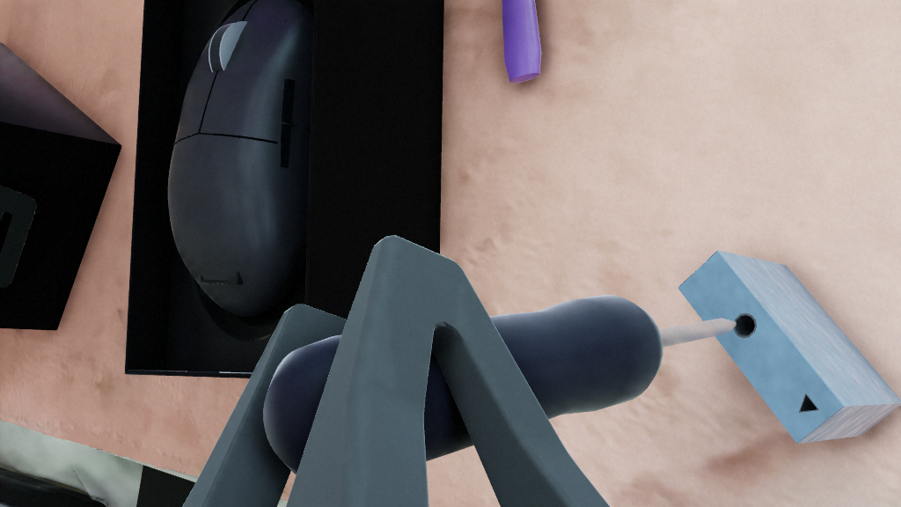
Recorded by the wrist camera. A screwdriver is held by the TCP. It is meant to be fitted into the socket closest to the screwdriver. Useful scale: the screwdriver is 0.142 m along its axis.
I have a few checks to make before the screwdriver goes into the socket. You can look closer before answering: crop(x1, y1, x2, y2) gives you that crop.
crop(660, 240, 830, 410)
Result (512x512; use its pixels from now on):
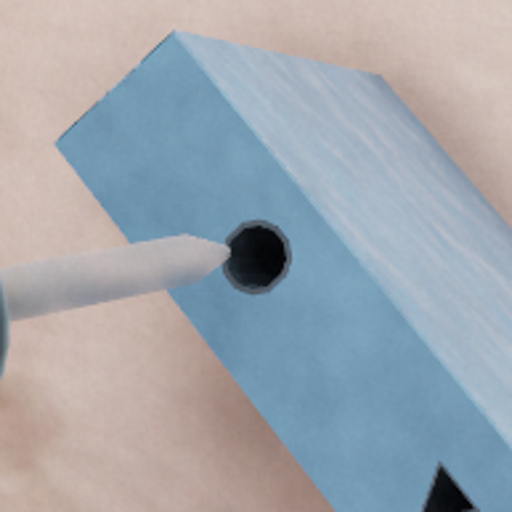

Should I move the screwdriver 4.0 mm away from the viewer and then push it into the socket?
Not yet. Swing the screwdriver's tail end 7° toward the top of the picture and 2° away from the viewer, pivoting on its leading end. Then make that move, and slide it straight in.
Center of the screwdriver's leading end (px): (223, 252)
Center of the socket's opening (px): (255, 257)
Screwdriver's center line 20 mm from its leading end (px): (115, 275)
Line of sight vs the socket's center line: 24°
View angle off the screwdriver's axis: 24°
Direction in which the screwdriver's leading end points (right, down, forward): [0.63, -0.03, 0.78]
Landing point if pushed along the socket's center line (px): (300, 259)
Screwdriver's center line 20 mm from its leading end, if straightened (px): (107, 240)
